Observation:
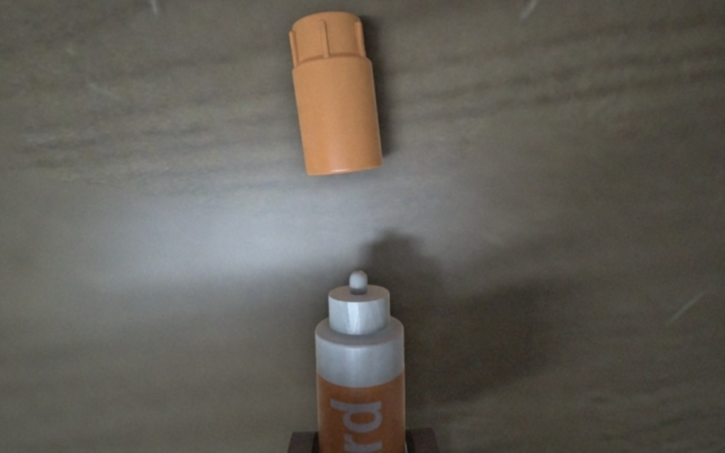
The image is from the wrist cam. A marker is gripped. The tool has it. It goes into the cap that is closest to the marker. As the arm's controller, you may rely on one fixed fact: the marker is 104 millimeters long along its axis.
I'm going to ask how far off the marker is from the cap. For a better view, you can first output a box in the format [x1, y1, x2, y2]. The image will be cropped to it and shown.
[150, 70, 520, 440]
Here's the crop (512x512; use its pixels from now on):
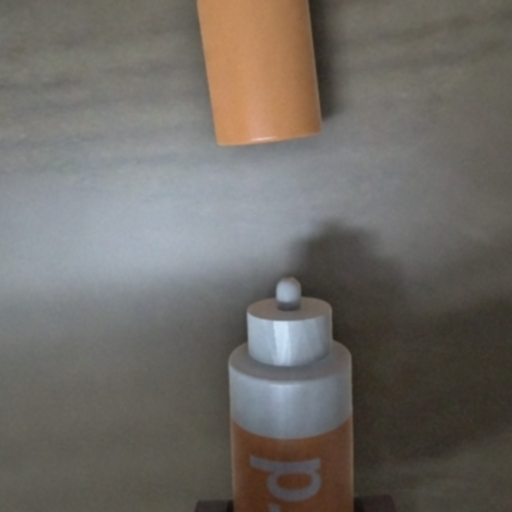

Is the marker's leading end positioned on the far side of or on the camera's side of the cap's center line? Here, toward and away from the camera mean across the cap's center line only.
camera's side

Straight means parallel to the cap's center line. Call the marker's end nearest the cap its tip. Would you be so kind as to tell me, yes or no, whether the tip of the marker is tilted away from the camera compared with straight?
Yes

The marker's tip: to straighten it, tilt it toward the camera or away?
Toward, by 7.6°.

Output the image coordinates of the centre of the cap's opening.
[270, 138]

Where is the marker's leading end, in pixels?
[288, 277]

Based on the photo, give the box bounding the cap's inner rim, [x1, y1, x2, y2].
[225, 132, 314, 144]

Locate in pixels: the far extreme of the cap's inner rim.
[269, 135]

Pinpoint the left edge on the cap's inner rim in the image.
[225, 143]

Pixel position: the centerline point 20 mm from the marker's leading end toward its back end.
[291, 406]

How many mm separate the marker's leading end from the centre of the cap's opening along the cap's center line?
20.0 mm

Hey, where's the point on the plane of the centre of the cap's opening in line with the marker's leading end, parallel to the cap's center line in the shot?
[271, 142]

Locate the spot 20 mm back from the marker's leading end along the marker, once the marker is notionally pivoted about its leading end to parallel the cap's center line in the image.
[303, 395]
